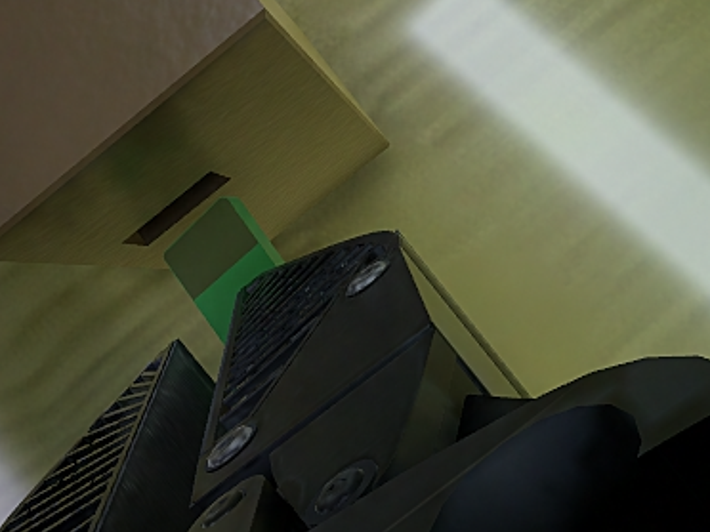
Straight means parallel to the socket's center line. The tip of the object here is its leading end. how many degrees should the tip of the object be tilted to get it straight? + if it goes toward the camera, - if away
-6°
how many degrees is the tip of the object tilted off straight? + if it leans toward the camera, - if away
+6°
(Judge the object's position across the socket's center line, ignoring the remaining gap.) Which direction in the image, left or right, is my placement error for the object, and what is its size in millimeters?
Right, 2 mm
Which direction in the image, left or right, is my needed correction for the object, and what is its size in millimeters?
Left, 2 mm
